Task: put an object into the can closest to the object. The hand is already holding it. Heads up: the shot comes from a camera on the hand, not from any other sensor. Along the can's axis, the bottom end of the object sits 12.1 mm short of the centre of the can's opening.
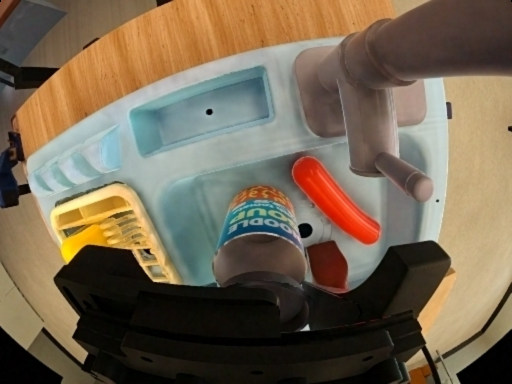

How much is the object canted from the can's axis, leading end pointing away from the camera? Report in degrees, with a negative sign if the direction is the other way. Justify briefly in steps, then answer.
If it were straight, the object would be seen about 50° from end-on
It's seen about 51° from end-on
Its back end leans 51 - 50 = 1° away from the camera, so its leading end points toward the camera
=> -1

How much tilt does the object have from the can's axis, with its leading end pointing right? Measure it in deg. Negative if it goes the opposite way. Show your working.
Leading end at (260, 303)
10 mm back along its center line: (260, 315)
If it were straight, that would be at (260, 315)
The difference has a component of 0.4 px right
At about 1.62 px/mm, that's 0.4 / 1.62 = 0.2 mm
Its back end leans asin(0.2 / 10) = 1° that way, so its leading end points left
=> -1

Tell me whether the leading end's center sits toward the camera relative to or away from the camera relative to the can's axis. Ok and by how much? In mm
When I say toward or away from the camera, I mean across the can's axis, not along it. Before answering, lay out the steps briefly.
Leading end at (260, 303), can at (259, 272)
Gap along the axis ≈ 12.1 mm
Pushed straight in, it lands at (260, 290)
Its miss has a component of 17.9 px away from the camera
Scale that way ≈ 1.04 px/mm
Offset = 17.9 / 1.04 = 17.2 mm
=> away, 17.2 mm

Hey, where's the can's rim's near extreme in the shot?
(260, 233)

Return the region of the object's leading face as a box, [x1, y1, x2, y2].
[215, 271, 305, 326]

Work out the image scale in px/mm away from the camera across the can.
1.1

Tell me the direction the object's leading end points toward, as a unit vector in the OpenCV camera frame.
[0.00, -0.37, 0.93]

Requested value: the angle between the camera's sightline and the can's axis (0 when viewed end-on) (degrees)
42 deg

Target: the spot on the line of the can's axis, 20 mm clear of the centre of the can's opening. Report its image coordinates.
(259, 294)

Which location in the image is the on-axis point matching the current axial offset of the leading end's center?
(259, 285)
